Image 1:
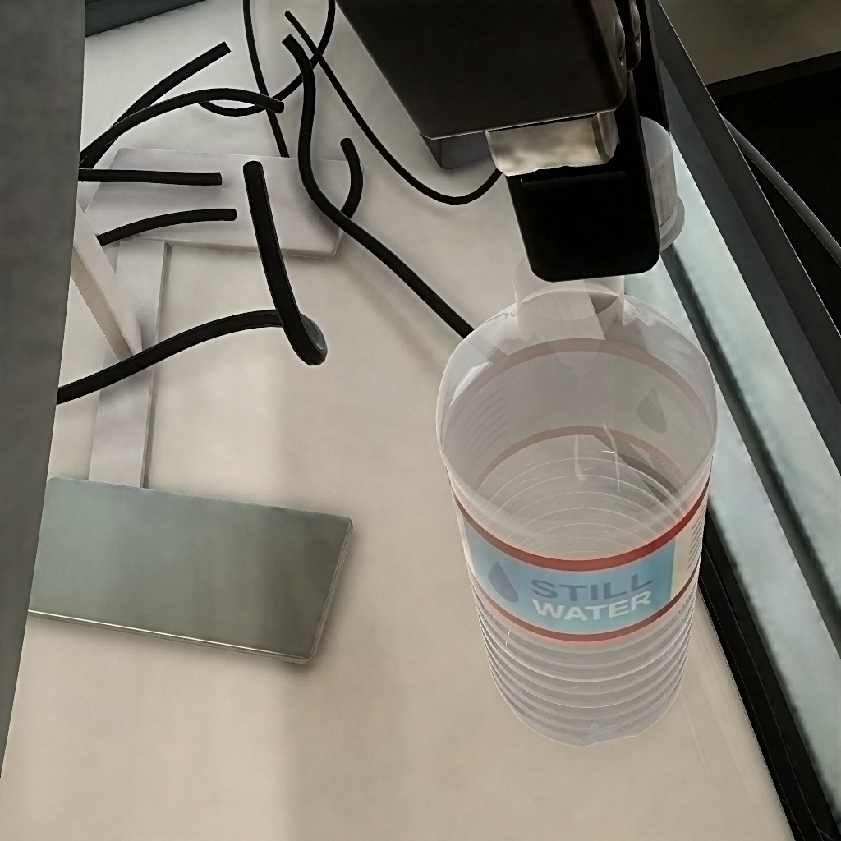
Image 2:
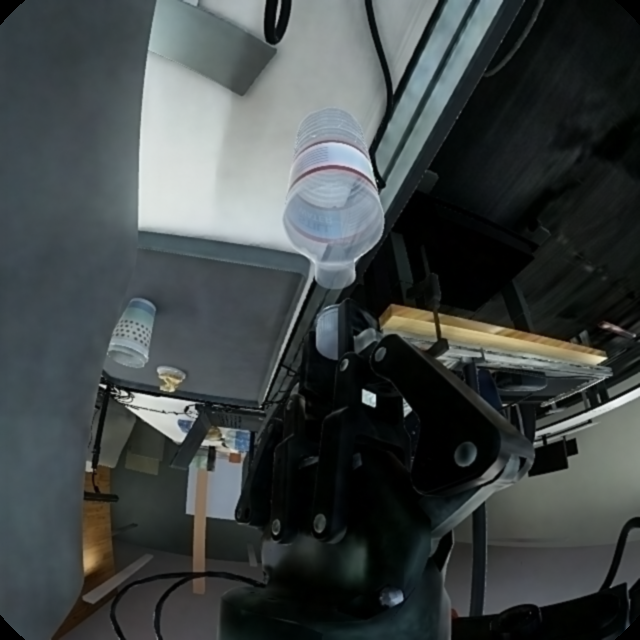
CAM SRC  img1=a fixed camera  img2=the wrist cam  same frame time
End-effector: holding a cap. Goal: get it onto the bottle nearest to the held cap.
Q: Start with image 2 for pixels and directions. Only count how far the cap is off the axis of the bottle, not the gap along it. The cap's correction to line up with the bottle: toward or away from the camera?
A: Toward
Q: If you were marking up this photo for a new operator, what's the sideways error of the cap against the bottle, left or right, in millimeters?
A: Right, 1.9 mm
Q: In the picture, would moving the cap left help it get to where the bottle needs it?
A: Yes
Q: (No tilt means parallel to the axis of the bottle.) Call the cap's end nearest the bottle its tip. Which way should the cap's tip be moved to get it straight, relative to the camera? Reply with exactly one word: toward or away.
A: toward
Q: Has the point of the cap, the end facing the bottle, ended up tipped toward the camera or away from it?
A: Away from it
